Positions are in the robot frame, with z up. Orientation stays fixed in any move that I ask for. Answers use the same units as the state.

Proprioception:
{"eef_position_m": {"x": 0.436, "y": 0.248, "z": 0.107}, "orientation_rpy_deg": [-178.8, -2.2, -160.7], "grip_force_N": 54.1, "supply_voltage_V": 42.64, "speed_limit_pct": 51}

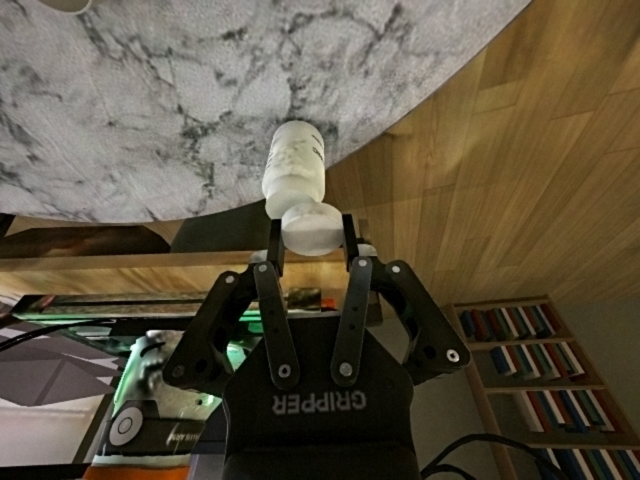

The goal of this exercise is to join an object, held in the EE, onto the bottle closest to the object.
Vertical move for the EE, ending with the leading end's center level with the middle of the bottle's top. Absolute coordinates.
{"x": 0.436, "y": 0.248, "z": 0.094}
